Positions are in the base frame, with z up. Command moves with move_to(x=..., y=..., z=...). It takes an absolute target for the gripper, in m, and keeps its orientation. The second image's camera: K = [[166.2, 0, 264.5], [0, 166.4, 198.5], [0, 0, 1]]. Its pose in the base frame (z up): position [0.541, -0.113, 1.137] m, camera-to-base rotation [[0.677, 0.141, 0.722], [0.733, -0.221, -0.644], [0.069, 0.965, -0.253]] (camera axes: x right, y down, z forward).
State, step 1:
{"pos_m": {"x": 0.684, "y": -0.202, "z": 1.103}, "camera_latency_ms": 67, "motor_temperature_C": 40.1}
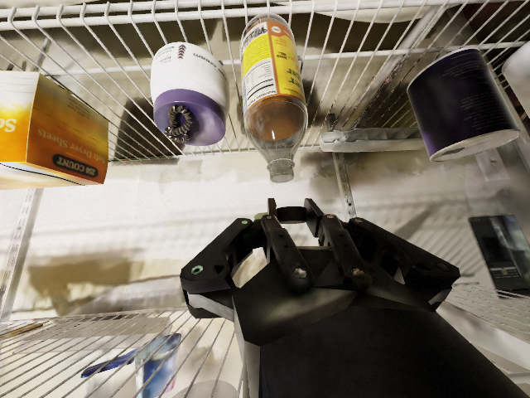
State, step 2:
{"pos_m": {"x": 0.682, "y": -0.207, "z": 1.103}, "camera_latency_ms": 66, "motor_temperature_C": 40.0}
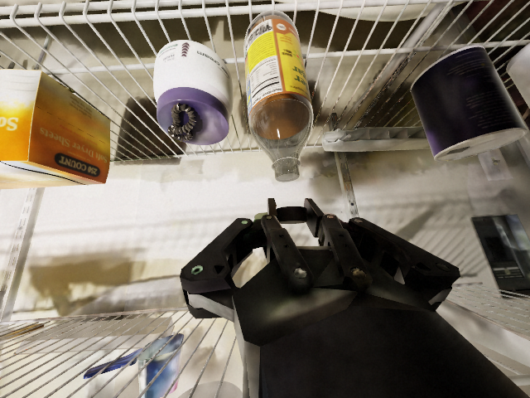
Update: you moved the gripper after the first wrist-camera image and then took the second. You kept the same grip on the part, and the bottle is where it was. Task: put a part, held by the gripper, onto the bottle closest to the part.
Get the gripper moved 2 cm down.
move_to(x=0.682, y=-0.207, z=1.083)
